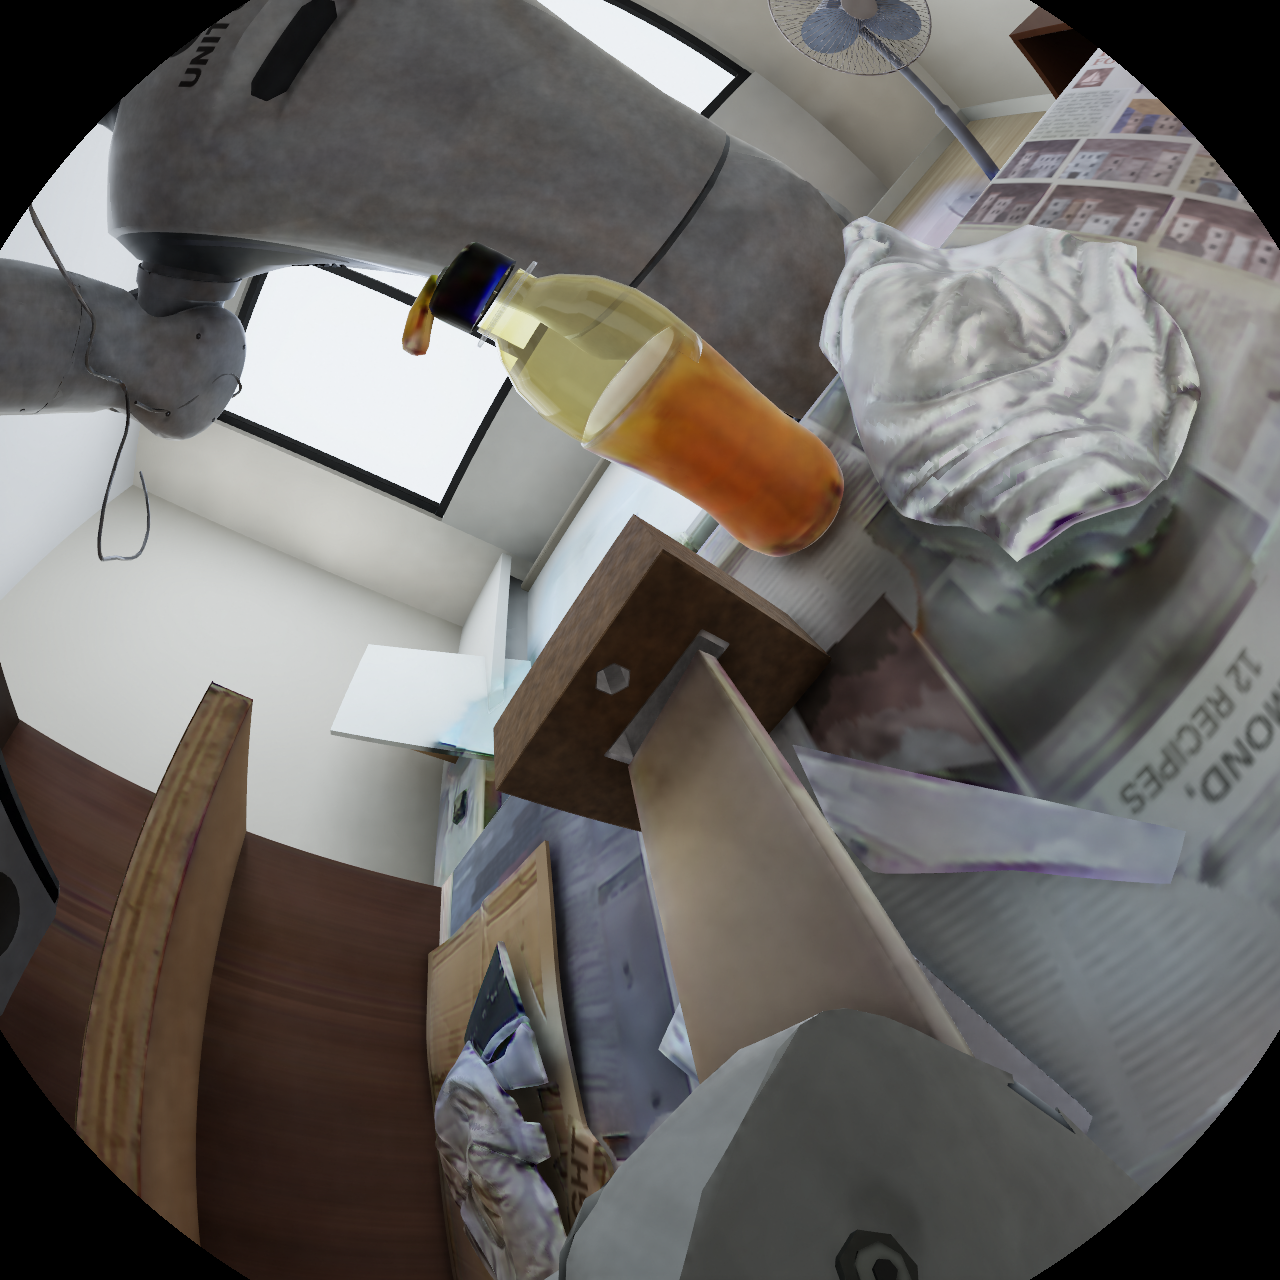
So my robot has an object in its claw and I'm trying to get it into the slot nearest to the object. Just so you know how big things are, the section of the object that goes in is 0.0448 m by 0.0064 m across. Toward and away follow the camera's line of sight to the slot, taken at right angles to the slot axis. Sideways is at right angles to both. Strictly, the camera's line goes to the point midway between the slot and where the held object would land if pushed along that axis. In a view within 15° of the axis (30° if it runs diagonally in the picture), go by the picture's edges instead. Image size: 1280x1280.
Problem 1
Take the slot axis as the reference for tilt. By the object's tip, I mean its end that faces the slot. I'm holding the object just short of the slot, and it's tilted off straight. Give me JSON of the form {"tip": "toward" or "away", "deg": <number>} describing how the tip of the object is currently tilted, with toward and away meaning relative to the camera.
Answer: {"tip": "away", "deg": 11}
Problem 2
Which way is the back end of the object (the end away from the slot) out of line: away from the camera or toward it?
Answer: Toward it
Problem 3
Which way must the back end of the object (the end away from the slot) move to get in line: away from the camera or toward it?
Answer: Away from the camera
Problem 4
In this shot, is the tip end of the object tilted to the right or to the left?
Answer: It's tilted to the right.
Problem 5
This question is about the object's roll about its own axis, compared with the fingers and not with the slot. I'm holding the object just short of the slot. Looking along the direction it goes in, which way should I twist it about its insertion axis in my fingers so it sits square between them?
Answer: Counterclockwise
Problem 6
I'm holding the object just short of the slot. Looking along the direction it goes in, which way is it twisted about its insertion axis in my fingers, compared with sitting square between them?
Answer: Clockwise
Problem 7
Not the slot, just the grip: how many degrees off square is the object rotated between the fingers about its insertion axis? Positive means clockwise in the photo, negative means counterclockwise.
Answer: 6°
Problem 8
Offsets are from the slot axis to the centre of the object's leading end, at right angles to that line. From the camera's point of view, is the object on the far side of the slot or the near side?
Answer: The far side
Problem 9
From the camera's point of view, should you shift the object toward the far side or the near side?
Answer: The near side
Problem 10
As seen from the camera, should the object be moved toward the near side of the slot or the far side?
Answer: near
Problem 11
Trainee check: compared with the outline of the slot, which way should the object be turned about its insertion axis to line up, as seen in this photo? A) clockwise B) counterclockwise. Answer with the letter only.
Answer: A
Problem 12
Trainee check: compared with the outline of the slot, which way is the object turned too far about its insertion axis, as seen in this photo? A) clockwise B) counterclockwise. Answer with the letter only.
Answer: B
